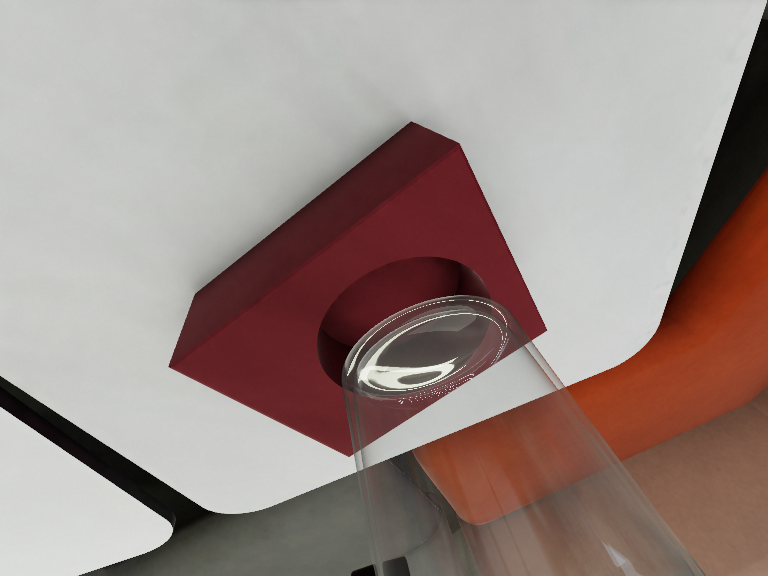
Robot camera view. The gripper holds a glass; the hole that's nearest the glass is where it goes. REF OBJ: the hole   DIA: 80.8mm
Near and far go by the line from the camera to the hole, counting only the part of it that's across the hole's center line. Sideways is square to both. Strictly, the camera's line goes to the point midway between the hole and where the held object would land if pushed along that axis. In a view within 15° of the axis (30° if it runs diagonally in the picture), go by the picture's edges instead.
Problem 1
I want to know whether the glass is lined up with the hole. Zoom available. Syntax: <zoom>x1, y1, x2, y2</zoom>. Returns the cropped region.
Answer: <zoom>160, 116, 620, 576</zoom>
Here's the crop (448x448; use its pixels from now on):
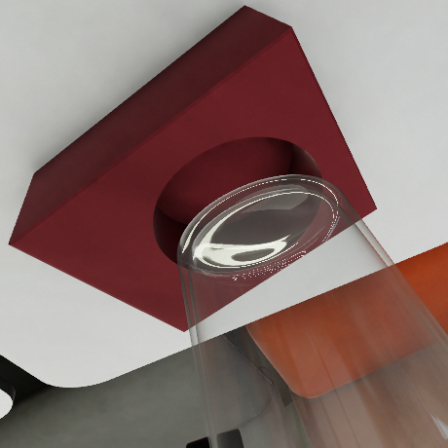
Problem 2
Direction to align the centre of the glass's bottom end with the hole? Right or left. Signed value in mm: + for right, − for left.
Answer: -4.3
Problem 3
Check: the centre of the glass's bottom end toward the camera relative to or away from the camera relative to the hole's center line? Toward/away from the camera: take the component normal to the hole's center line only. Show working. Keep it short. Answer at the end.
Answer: Leading end at (260, 231), hole at (242, 214)
Gap along the axis ≈ 7.9 mm
Pushed straight in, it lands at (254, 219)
Its miss has a component of 9.5 px away from the camera
Scale that way ≈ 1.48 px/mm
Offset = 9.5 / 1.48 = 6.4 mm
Final answer: Away
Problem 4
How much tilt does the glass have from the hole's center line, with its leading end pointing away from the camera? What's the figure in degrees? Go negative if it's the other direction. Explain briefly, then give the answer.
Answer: If it were straight, the glass would be seen about 51° from end-on
It's seen about 60° from end-on
Its tail end leans 60 - 51 = 9° away from the camera, so its leading end points toward the camera
Final answer: -9
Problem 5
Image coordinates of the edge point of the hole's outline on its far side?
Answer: (265, 261)
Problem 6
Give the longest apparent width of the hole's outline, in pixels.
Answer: 178 px
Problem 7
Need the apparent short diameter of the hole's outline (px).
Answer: 126 px
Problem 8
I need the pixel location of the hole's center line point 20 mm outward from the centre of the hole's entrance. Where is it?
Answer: (257, 247)
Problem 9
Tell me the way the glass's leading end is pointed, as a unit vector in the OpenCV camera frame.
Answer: [-0.26, -0.69, 0.68]
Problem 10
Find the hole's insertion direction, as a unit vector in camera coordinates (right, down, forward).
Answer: [-0.25, -0.55, 0.80]
